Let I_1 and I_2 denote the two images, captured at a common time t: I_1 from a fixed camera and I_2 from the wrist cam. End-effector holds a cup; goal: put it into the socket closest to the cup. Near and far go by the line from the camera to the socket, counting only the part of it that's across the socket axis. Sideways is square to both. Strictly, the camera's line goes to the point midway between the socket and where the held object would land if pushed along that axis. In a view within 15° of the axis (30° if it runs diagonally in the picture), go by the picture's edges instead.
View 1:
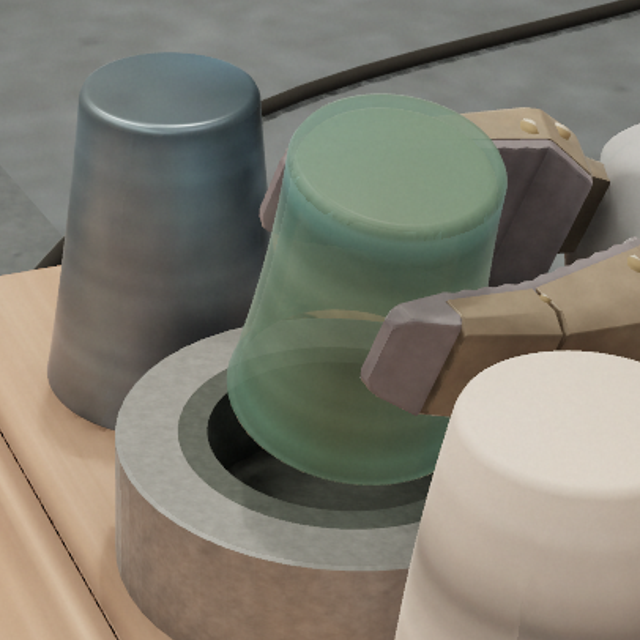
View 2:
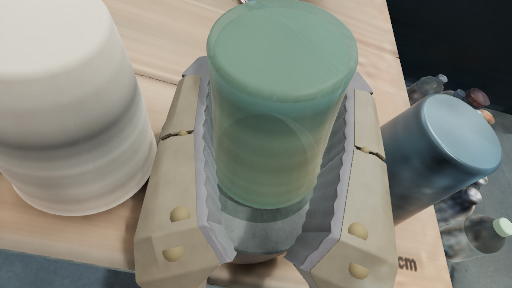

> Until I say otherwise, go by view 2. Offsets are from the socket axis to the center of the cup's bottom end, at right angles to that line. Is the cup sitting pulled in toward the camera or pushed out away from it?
Pulled in toward the camera, 3 mm.

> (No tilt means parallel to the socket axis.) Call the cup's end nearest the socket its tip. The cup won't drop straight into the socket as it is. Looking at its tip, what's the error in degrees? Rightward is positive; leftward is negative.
+13°

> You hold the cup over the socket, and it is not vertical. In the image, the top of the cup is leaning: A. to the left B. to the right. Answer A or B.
A

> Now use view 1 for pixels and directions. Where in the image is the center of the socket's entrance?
[341, 433]

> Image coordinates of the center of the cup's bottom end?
[352, 393]

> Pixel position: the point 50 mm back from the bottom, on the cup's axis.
[378, 259]

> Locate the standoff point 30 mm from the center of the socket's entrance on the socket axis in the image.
[346, 340]

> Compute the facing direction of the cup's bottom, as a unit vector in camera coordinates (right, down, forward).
[-0.06, 0.74, 0.67]

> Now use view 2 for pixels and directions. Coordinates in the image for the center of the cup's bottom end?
[266, 155]

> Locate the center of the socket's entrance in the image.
[256, 153]

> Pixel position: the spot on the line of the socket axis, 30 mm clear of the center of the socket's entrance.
[271, 129]

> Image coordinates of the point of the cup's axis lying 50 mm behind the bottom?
[274, 102]

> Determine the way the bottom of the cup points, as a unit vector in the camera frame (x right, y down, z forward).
[-0.04, 0.53, 0.85]

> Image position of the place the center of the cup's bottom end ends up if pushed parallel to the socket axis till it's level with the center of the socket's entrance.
[262, 161]

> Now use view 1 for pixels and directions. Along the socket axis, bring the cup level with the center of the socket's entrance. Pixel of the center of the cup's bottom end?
[351, 422]
